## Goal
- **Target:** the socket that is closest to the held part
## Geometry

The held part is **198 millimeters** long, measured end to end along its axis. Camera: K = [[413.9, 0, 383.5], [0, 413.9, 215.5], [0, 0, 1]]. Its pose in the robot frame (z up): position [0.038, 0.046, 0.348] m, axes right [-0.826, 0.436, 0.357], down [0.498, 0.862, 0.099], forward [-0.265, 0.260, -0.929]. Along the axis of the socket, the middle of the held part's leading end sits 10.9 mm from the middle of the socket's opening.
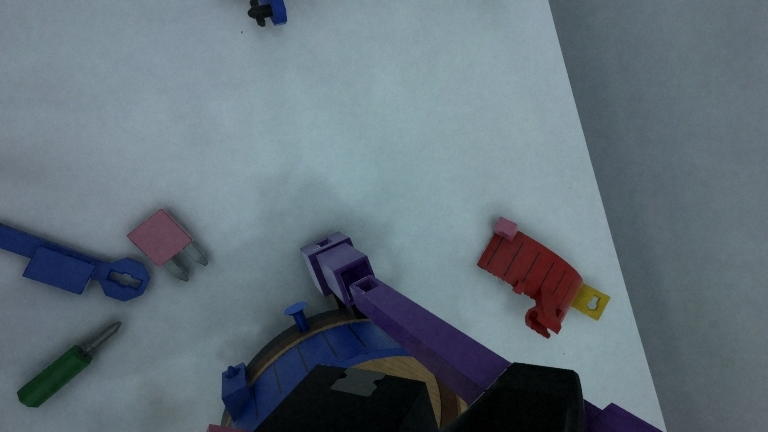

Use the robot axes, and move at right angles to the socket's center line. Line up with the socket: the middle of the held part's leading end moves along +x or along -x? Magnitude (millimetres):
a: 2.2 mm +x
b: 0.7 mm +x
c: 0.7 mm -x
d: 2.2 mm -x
d
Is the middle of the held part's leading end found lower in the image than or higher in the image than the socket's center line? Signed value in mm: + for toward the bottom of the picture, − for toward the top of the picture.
+1.8
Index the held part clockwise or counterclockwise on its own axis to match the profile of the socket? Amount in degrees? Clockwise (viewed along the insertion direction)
0°
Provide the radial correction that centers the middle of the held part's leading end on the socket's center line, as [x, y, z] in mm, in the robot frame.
[-2.2, -0.9, 0.0]
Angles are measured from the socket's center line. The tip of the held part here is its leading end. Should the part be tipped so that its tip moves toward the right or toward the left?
Its tip should move toward the right.
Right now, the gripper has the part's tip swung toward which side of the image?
Left
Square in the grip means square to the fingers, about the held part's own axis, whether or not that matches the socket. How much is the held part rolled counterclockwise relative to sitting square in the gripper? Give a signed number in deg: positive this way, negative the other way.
+1
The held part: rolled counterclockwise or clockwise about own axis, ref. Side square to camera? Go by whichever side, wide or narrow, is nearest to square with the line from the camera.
clockwise
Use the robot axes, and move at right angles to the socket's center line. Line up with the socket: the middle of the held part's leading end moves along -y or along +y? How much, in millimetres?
0.9 mm -y
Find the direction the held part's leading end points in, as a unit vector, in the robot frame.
[0.06, -0.07, -1.00]
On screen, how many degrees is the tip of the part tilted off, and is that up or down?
2°, up
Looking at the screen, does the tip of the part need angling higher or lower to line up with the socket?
Lower
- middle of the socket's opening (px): x=357, y=281
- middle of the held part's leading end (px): x=360, y=288
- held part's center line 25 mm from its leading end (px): x=376, y=300
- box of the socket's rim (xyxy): [338, 260, 375, 302]
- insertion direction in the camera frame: [-0.36, -0.10, 0.93]
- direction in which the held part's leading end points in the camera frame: [-0.44, -0.13, 0.89]
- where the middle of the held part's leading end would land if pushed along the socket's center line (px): x=355, y=284
